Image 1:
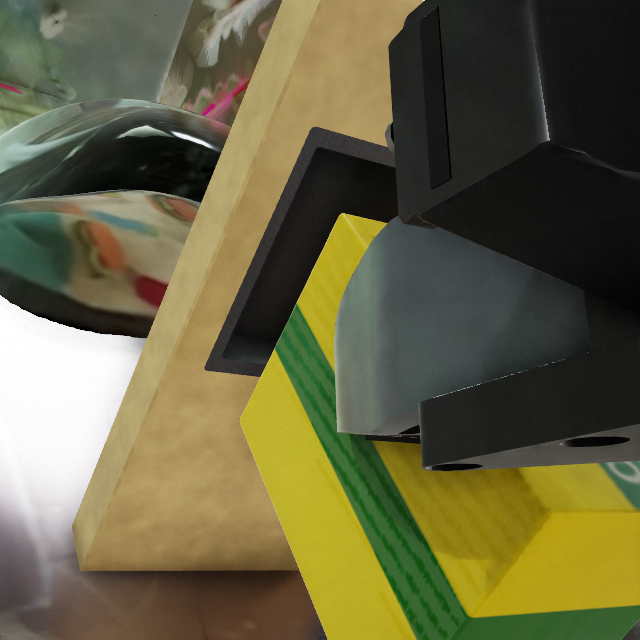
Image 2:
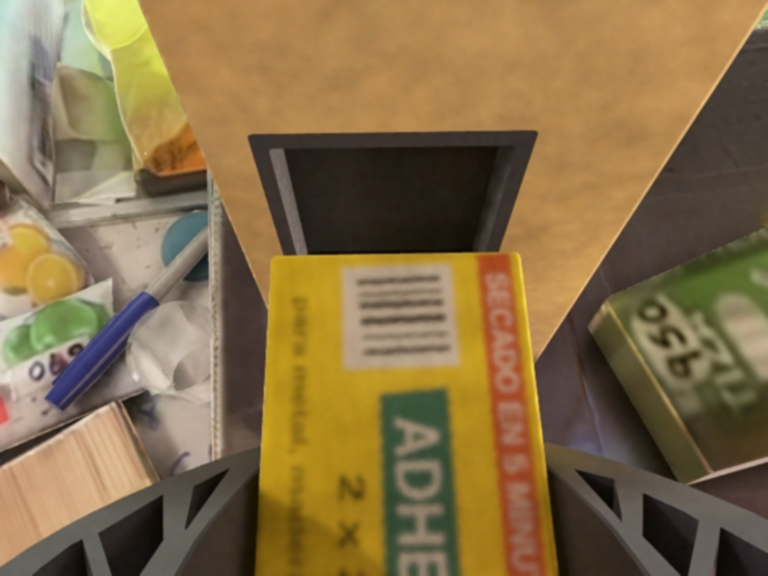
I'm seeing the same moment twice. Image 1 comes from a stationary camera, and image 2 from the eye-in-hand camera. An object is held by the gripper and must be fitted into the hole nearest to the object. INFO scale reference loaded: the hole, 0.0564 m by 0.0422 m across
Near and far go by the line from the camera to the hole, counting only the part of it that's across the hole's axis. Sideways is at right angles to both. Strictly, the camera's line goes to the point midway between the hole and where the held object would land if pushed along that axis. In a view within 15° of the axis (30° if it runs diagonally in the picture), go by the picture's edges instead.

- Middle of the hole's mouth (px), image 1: (346, 274)
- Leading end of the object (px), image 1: (365, 333)
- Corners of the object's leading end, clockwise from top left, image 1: (339, 210), (496, 244), (386, 430), (237, 421)
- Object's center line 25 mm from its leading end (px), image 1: (414, 410)
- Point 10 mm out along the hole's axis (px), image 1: (362, 299)
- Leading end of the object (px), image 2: (393, 312)
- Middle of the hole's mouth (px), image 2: (391, 230)
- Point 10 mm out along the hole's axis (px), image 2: (392, 273)
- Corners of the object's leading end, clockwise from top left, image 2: (270, 254), (518, 243), (477, 351), (309, 358)
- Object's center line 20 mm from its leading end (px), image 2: (398, 408)
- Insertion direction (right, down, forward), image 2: [-0.01, -0.91, 0.42]
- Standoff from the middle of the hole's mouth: 17 mm
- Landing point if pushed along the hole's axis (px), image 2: (392, 240)
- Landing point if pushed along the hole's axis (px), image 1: (338, 290)

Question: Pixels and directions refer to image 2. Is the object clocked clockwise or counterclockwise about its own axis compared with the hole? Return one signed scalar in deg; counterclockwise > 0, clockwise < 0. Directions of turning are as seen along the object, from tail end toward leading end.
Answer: 0

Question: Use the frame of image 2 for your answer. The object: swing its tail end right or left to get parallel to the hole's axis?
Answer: Left

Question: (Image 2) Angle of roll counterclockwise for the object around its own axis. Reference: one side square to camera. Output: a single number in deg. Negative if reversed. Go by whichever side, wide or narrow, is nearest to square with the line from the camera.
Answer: -1

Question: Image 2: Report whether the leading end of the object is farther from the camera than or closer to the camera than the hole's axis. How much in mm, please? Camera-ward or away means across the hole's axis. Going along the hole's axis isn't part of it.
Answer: 5 mm farther

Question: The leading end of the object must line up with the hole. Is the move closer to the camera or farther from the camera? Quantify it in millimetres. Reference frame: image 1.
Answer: 3 mm closer

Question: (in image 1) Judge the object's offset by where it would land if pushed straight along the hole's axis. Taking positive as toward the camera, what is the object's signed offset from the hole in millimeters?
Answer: -3 mm

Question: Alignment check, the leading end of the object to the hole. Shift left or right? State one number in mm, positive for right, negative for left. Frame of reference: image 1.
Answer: 3

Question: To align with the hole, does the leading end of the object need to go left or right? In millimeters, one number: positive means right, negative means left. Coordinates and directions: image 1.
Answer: 3

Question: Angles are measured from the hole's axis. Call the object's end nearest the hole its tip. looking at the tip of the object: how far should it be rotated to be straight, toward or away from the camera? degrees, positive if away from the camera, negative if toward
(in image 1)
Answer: +2°

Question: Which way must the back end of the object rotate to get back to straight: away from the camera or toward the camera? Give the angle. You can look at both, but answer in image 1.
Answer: Toward the camera, 2°
